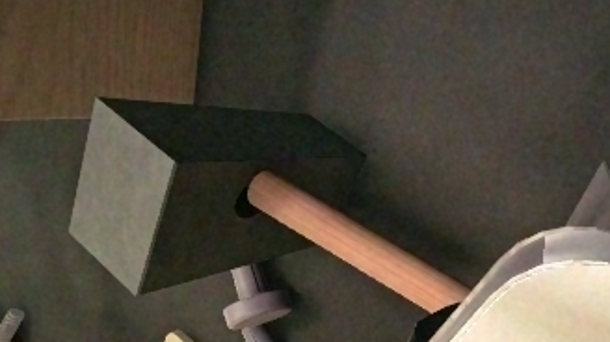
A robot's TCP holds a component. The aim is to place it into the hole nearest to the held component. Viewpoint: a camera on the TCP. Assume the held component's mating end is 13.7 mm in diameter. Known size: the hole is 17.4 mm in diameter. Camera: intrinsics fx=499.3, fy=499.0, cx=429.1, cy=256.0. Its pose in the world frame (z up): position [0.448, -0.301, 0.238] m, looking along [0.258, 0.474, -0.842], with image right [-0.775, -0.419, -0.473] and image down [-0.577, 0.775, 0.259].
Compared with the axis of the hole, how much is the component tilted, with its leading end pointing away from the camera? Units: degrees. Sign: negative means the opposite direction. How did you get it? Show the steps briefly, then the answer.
Leading end at (259, 185)
50 mm back along its center line: (377, 255)
If it were straight, that would be at (364, 268)
The difference has a component of 3.1 px farther from the camera
At about 1.04 px/mm, that's 3.1 / 1.04 = 3.0 mm
Its tail end leans asin(3.0 / 50) = 3° that way, so its leading end points closer to the camera
=> -3

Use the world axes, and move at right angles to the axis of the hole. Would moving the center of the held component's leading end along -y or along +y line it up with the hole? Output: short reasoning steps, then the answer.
Move down in the image ≈ 4.5 mm, along [0.00, 0.81, 0.59]
Move farther from the camera ≈ 7.5 mm, along [0.00, 0.59, -0.81]
y: 4.5 × 0.81 + 7.5 × 0.59 = 8.1 mm
=> +y

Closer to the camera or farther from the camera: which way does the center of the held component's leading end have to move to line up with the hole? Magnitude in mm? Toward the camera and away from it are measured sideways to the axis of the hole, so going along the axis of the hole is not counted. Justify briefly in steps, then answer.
Leading end at (259, 185), hole at (254, 198)
Gap along the axis ≈ 3.0 mm
Pushed straight in, it lands at (253, 181)
Its miss has a component of 12.5 px closer to the camera
Scale that way ≈ 1.67 px/mm
Offset = 12.5 / 1.67 = 7.5 mm
=> Farther, 7.5 mm

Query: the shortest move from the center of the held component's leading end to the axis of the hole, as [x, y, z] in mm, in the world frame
[0.0, 8.1, -3.4]

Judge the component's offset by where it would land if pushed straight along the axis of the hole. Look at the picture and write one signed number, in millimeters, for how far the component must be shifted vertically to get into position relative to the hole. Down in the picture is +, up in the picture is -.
+4.5 mm

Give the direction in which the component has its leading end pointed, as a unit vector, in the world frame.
[0.99, 0.06, 0.12]

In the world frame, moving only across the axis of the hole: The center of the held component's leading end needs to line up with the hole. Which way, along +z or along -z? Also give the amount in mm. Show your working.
Move down in the image ≈ 4.5 mm, along [0.00, 0.81, 0.59]
Move farther from the camera ≈ 7.5 mm, along [0.00, 0.59, -0.81]
z: 4.5 × 0.59 + 7.5 × -0.81 = -3.4 mm
=> -z, 3.4 mm

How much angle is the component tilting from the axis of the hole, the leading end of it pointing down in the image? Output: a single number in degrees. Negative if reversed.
7

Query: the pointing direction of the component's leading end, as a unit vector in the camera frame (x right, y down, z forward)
[-0.85, -0.49, 0.18]

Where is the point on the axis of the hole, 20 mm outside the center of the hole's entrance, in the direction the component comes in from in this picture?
(293, 229)

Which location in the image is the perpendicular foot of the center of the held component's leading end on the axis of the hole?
(260, 203)

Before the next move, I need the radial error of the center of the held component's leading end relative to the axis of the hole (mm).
8.7 mm

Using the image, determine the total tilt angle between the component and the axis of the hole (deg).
8°
